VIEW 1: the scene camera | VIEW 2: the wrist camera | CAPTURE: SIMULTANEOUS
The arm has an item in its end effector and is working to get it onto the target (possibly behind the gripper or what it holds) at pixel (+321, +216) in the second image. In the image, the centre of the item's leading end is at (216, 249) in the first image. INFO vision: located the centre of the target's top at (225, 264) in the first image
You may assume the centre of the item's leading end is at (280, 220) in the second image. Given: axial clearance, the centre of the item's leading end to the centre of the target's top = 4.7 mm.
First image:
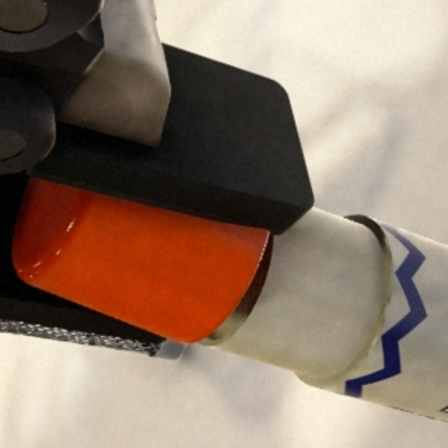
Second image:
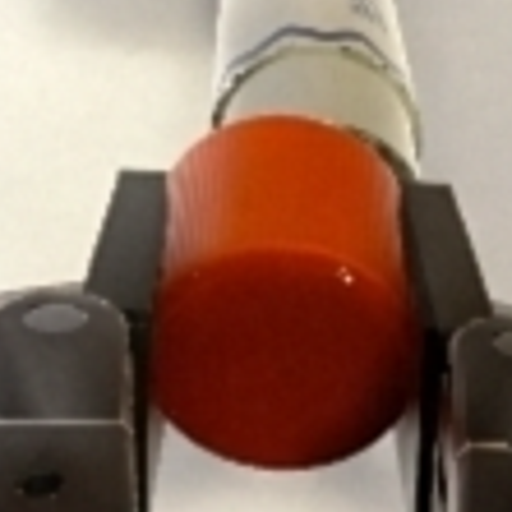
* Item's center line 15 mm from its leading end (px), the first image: (120, 208)
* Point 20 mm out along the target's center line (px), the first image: (100, 224)
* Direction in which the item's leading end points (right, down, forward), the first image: [0.83, 0.38, 0.40]
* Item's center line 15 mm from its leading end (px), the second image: (279, 306)
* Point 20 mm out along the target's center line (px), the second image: (328, 315)
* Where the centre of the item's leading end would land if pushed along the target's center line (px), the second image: (280, 200)
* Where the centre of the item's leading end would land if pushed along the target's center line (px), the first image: (245, 258)
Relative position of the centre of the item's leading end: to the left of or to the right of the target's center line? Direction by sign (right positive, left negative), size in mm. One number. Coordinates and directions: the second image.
-4
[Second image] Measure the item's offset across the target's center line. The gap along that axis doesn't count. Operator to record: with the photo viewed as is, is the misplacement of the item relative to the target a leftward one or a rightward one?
Leftward
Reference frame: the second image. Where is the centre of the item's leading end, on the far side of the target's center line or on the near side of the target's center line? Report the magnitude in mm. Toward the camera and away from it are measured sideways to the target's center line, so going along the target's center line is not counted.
Near side, 2 mm
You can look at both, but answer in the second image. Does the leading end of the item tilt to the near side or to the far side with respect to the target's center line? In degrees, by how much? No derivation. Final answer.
Near side, 5 degrees
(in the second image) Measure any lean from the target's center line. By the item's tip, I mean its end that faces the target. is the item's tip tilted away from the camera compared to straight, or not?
no
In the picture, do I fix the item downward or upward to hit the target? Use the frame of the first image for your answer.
Fix it downward in the picture.
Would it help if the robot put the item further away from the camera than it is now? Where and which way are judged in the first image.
Yes
